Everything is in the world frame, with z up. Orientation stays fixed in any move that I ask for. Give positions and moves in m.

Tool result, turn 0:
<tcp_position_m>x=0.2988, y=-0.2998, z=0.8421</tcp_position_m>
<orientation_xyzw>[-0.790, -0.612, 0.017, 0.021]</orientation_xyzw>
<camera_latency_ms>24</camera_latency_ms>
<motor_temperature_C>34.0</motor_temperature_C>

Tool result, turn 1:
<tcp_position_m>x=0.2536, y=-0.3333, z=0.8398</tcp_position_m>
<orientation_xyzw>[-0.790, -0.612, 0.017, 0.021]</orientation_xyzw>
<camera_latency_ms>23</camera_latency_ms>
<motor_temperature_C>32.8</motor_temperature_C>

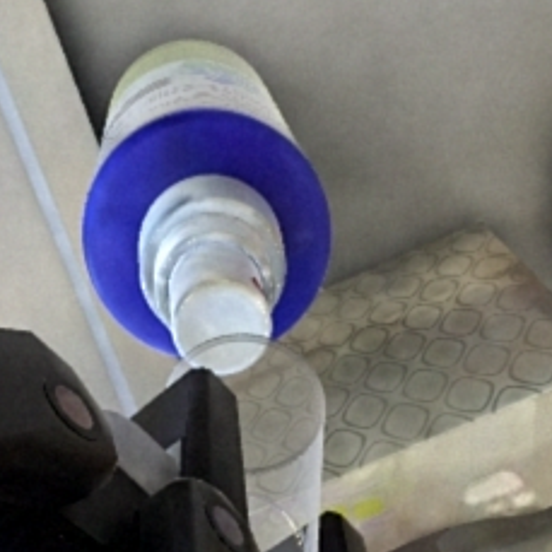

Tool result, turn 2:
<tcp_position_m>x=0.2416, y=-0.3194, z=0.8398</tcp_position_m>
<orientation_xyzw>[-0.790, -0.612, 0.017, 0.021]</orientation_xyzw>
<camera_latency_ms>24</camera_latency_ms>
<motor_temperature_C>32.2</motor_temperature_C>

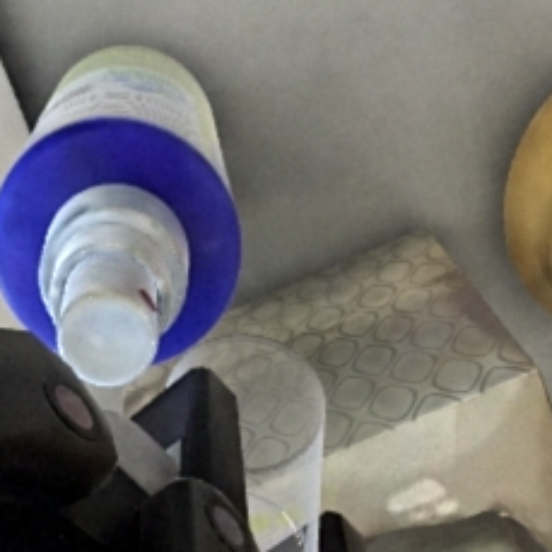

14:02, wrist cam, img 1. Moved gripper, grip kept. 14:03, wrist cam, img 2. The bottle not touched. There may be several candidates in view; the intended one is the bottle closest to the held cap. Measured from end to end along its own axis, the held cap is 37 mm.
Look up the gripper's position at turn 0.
x=0.2988, y=-0.2998, z=0.8421

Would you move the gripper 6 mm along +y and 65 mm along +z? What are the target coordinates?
x=0.2416, y=-0.3134, z=0.9048
